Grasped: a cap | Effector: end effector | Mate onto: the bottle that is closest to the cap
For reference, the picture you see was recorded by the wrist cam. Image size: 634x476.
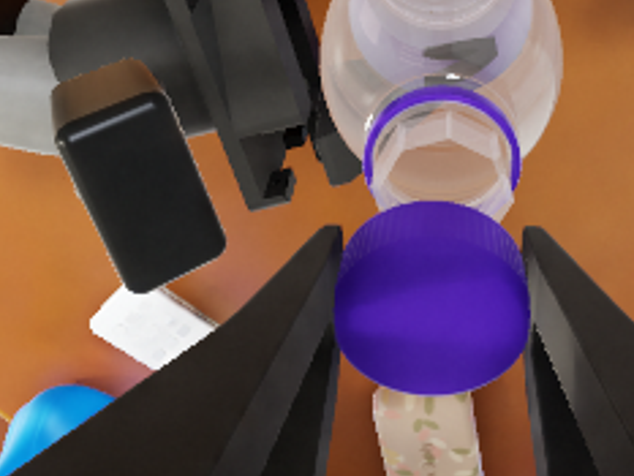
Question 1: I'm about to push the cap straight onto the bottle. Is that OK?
No. Swing the cap's tail end 3° towards the camera, pivoting on its leading end. Move the cap 2 mm right and 8 mm towards the camera. Then push it straight on.

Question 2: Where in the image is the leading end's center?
[431, 275]

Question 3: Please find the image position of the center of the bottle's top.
[442, 195]

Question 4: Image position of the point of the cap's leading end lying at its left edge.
[339, 274]

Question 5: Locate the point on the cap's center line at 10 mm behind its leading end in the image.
[431, 322]

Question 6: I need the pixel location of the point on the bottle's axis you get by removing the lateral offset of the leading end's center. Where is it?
[442, 234]

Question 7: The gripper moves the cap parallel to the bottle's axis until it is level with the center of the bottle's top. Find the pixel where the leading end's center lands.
[432, 234]

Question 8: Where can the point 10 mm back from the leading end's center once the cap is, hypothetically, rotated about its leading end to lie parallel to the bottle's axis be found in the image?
[430, 319]
